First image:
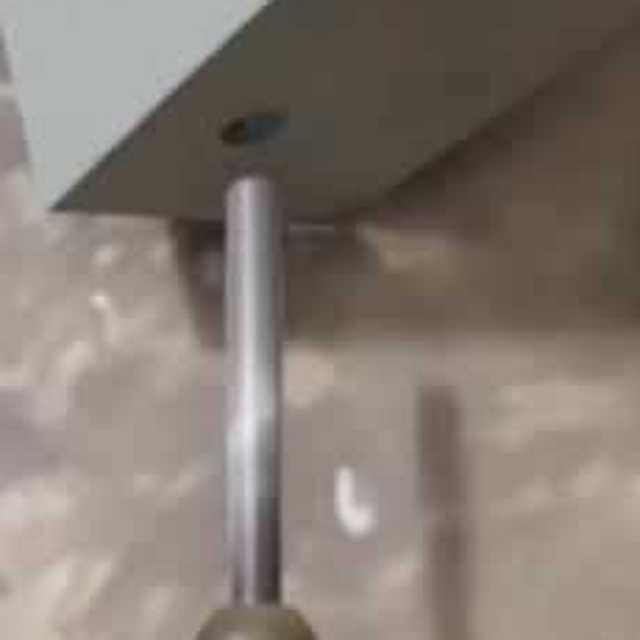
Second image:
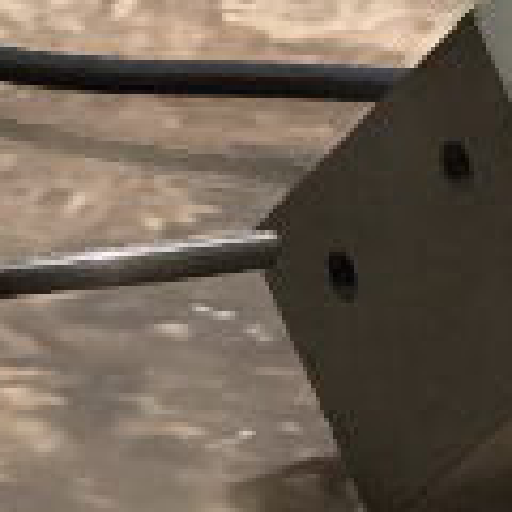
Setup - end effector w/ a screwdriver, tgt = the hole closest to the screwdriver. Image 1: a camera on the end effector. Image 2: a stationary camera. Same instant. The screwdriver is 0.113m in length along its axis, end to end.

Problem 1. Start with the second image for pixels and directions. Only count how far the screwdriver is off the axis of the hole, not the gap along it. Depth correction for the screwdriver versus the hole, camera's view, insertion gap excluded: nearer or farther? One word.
farther
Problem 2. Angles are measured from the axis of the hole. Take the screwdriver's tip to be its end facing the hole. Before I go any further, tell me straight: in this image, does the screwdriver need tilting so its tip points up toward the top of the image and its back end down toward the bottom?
Yes
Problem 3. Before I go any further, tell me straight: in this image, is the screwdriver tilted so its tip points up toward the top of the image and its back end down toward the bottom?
No
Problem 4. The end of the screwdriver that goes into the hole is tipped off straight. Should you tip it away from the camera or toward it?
away
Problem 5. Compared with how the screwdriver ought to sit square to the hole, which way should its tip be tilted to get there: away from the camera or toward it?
Away from the camera
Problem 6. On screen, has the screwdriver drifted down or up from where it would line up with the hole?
Up
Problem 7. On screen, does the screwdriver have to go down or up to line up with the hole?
Down
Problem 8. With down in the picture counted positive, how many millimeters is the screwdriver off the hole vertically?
-5.2 mm
